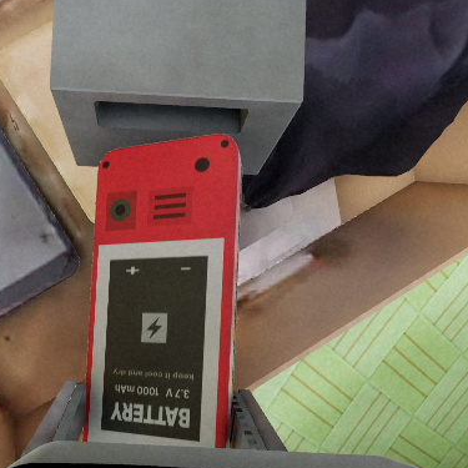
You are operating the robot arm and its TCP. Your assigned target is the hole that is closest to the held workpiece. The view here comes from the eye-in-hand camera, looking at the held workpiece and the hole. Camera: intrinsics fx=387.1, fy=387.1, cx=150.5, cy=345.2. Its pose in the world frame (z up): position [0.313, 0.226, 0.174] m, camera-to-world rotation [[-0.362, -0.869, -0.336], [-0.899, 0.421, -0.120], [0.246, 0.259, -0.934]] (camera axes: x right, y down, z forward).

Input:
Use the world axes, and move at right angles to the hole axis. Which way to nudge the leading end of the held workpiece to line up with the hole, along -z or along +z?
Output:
+z

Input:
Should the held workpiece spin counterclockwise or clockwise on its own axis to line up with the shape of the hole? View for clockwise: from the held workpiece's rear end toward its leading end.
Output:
clockwise

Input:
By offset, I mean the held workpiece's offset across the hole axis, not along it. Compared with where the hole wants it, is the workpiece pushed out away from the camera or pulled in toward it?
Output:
Pushed out

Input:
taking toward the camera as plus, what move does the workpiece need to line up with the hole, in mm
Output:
+4.2 mm

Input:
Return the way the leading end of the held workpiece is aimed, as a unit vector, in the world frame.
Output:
[0.84, -0.47, -0.28]

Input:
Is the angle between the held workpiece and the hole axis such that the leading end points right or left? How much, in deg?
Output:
right, 1 degree

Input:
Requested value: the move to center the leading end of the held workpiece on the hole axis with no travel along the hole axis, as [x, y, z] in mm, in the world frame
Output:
[1.6, 0.6, 3.8]

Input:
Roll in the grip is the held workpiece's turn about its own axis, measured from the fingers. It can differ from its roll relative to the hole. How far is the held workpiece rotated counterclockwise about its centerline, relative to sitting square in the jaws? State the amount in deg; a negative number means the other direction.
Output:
20
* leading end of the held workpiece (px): [169, 150]
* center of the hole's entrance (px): [170, 118]
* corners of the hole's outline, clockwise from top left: [93, 100], [250, 109], [239, 134], [98, 126]
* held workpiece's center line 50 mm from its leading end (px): [161, 303]
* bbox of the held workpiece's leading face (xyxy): [104, 129, 235, 166]
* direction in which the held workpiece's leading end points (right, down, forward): [0.05, -1.00, 0.04]
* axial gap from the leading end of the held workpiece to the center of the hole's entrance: 7.8 mm
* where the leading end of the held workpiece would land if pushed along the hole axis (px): [170, 126]
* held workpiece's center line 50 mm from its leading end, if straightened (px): [163, 303]
